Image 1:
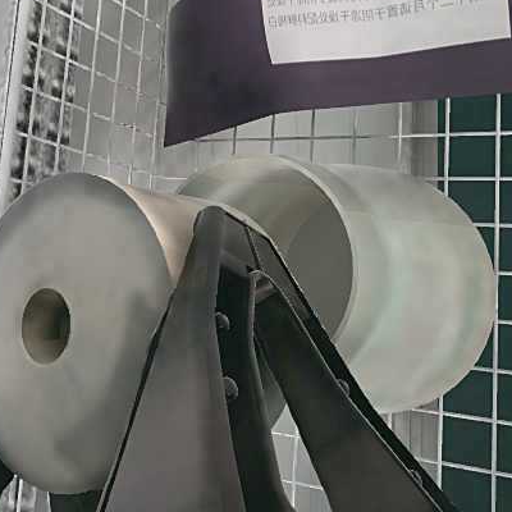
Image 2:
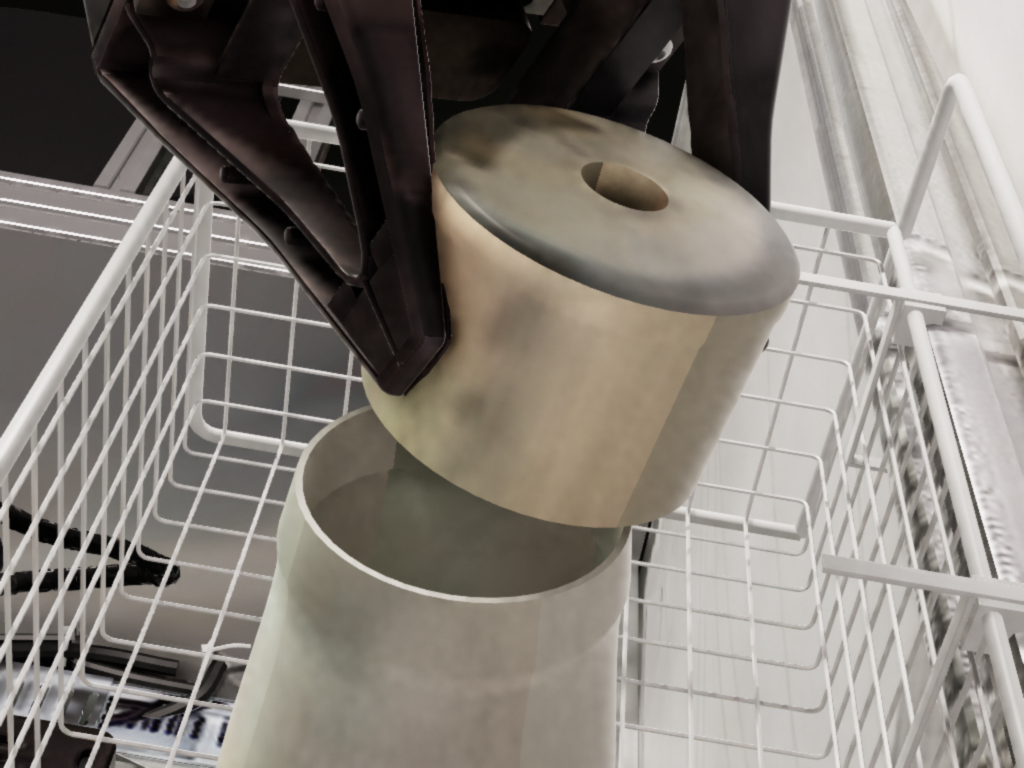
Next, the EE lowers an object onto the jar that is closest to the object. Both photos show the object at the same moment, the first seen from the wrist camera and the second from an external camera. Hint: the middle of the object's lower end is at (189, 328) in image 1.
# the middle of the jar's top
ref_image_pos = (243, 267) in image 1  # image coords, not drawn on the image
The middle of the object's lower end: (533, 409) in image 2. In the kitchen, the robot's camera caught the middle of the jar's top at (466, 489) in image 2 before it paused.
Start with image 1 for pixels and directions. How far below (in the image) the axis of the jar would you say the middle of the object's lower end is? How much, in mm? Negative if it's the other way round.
12.5
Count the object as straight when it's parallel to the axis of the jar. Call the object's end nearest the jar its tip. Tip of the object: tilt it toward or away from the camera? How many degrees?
Away, 9.2°
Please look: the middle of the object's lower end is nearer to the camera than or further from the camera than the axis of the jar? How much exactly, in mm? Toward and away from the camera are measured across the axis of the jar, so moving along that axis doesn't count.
Further, 7.4 mm
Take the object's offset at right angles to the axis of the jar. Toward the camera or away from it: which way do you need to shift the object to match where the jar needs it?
Toward
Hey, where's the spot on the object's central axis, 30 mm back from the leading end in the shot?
(74, 326)
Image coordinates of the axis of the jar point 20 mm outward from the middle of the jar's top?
(192, 259)
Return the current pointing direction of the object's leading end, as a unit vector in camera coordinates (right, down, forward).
[0.68, 0.18, 0.72]
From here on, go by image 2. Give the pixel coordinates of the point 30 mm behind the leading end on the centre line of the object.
(608, 227)
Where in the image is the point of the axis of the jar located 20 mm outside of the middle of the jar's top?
(488, 365)
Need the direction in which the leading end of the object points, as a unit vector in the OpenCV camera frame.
[-0.32, 0.80, 0.51]
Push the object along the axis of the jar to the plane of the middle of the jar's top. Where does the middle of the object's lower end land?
(525, 446)
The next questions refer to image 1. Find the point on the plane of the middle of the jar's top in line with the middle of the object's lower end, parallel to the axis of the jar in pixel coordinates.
(205, 328)
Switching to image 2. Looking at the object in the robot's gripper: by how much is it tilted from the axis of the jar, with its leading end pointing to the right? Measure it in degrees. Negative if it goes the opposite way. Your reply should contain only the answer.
-9.2
